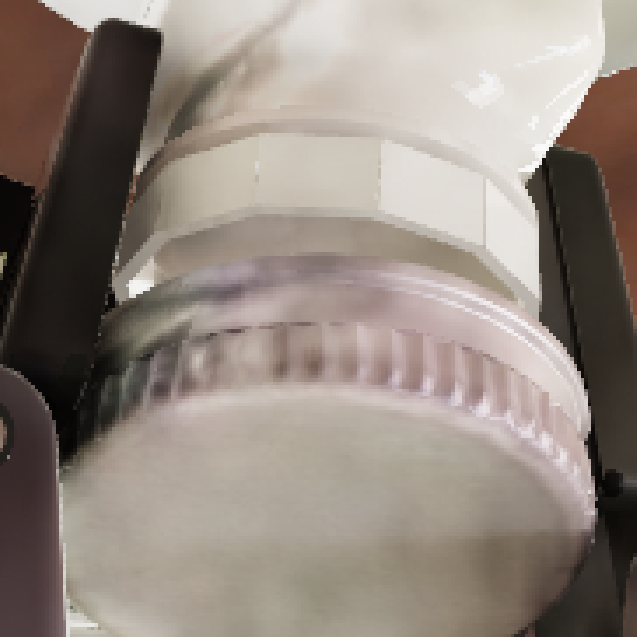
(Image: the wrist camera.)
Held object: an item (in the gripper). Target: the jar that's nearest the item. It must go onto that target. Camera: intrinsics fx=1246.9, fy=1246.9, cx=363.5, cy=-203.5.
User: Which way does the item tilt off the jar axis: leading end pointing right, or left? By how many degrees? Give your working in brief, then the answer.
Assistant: Leading end at [317, 425]
10 mm back along its center line: [316, 552]
If it were straight, that would be at [306, 560]
The difference has a component of 9.0 px right
At about 13.18 px/mm, that's 9.0 / 13.18 = 0.7 mm
Its rear end leans asin(0.7 / 10) = 4° that way, so its leading end points left
=> Left, 4 degrees
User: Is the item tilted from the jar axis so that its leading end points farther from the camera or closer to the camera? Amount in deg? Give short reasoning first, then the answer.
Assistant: If it were straight, the item would be seen about 68° from end-on
It's seen about 59° from end-on
Its rear end leans 68 - 59 = 9° closer to the camera, so its leading end points farther from the camera
=> Farther, 9 degrees
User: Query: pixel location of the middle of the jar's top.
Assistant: [326, 318]
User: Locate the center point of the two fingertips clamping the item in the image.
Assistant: [326, 134]
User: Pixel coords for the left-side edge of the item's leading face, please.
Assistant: [44, 419]
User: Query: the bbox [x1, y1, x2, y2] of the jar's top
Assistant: [115, 204, 540, 410]
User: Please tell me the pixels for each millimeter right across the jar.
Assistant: 11.2
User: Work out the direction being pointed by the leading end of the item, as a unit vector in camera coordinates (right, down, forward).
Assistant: [-0.02, -0.53, 0.85]
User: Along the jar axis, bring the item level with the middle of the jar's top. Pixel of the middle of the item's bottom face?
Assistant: [327, 306]
